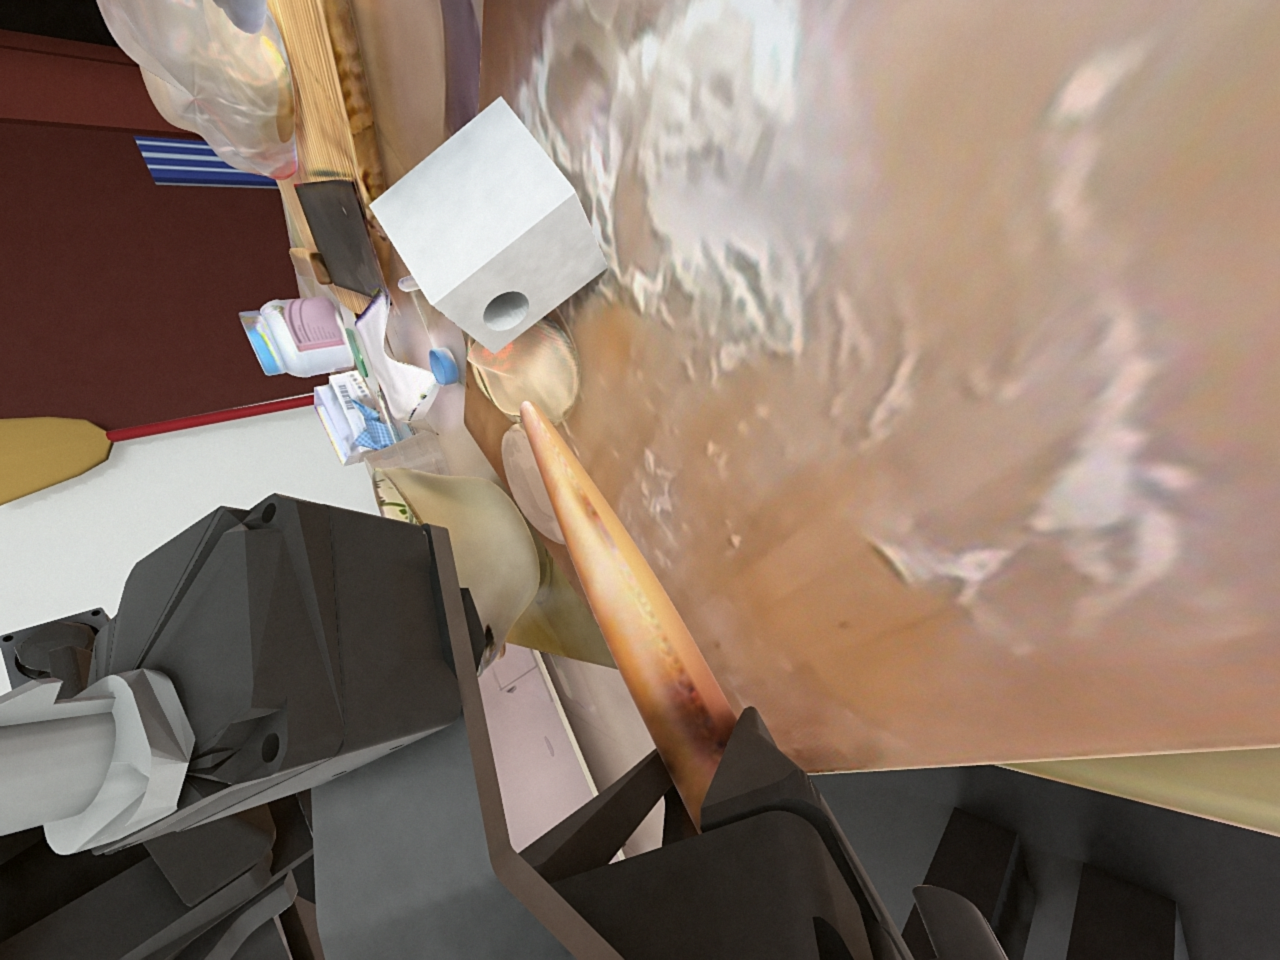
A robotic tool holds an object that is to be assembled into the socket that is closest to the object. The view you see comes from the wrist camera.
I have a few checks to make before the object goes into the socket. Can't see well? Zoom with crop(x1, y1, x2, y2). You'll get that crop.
crop(290, 240, 630, 580)
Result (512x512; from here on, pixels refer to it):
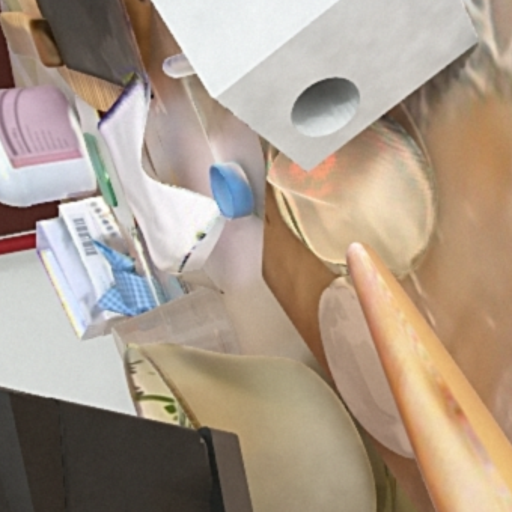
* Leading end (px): (354, 245)
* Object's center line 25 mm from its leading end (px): (406, 345)
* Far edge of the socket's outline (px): (338, 129)
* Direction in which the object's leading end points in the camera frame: [-0.47, -0.88, 0.07]
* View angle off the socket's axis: 51 degrees
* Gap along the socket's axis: 34 mm
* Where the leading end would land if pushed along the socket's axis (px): (281, 131)
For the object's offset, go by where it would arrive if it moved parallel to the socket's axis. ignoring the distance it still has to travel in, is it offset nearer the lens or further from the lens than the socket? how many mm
nearer the lens, 1 mm
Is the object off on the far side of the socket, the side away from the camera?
No
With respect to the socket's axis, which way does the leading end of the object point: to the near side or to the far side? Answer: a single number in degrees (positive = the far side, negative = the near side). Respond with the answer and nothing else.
-9
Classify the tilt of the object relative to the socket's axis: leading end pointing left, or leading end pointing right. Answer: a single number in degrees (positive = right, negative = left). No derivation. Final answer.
5
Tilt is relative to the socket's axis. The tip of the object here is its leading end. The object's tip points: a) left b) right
b
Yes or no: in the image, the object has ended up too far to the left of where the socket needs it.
Yes
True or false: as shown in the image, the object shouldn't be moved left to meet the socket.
True
